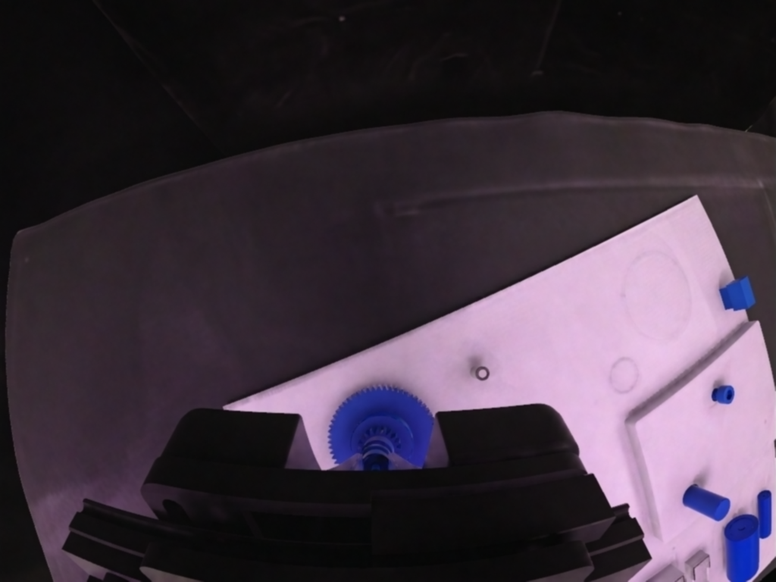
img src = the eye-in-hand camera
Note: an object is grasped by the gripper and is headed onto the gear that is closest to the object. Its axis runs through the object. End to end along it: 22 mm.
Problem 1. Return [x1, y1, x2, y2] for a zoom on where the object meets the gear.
[310, 420, 410, 520]
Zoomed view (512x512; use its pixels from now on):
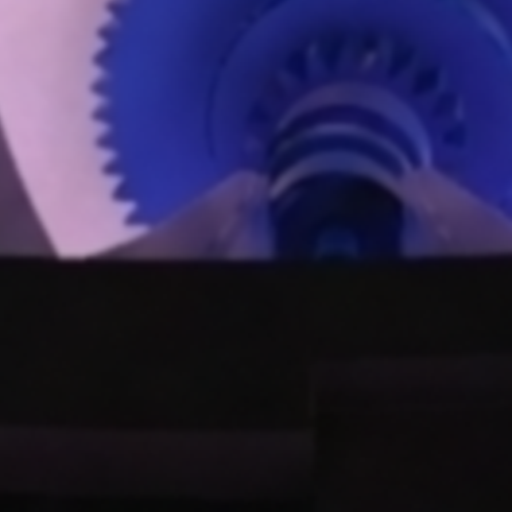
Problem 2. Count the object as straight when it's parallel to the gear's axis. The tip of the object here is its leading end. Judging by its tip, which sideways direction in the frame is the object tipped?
Left
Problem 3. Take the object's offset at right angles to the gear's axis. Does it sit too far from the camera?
Yes.
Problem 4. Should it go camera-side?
Yes.
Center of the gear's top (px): (342, 184)
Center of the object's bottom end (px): (338, 197)
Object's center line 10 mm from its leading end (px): (337, 228)
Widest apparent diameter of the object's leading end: 159 px
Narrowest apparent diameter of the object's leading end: 146 px
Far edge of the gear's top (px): (318, 257)
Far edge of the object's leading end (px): (315, 266)
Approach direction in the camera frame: [0.05, 0.17, 0.98]
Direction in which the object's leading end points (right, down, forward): [-0.02, 0.16, 0.99]
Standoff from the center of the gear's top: 0.001 m
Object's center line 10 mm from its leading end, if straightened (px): (328, 227)
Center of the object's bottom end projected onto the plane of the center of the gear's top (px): (339, 192)
